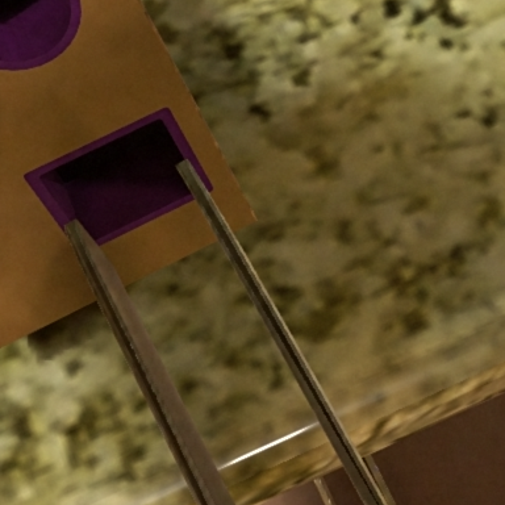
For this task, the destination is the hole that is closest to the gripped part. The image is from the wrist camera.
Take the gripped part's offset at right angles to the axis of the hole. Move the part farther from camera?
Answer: Yes

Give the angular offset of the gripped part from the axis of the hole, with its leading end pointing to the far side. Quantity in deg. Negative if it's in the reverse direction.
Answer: -7

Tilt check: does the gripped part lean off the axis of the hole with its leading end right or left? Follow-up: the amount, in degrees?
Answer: left, 4°

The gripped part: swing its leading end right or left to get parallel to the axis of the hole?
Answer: right

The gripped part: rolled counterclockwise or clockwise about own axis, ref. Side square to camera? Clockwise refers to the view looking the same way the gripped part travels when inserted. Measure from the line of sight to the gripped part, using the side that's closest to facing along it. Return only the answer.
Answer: counterclockwise
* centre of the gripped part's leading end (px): [143, 216]
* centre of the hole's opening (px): [122, 182]
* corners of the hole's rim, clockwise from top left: [37, 176], [160, 117], [201, 188], [86, 244]
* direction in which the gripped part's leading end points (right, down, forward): [-0.50, -0.72, 0.48]
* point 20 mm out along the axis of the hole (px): [147, 241]
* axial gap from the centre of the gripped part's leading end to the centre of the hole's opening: 24.4 mm
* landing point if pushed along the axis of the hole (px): [112, 143]
